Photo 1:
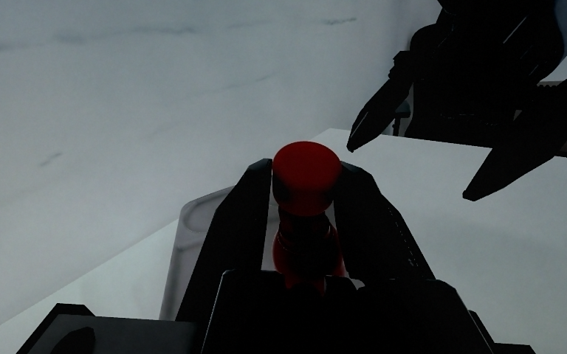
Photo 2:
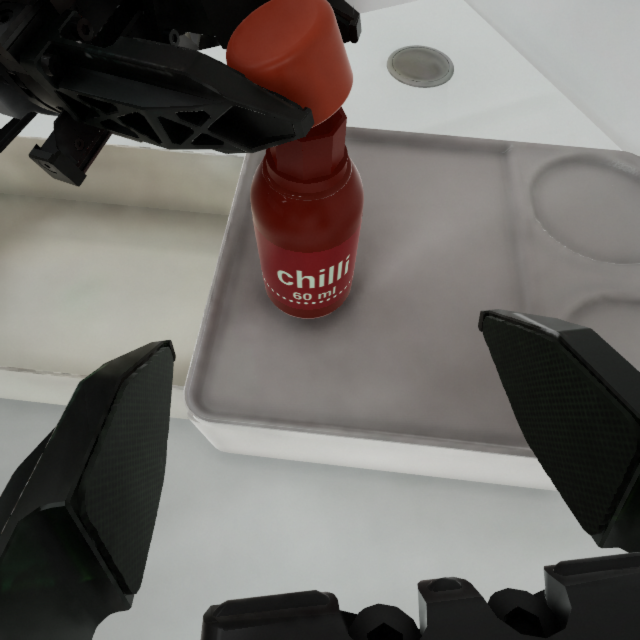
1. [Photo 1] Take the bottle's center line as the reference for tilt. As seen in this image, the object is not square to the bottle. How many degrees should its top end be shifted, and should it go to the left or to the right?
10 degrees, to the left

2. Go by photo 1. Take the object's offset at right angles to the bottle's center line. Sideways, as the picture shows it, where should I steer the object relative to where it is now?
Further left

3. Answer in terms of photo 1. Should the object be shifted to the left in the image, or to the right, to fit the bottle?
It should be shifted to the left.

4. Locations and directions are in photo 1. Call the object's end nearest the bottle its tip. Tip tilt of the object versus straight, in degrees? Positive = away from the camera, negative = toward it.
+19°

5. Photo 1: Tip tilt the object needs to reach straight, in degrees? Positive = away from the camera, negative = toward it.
-19°
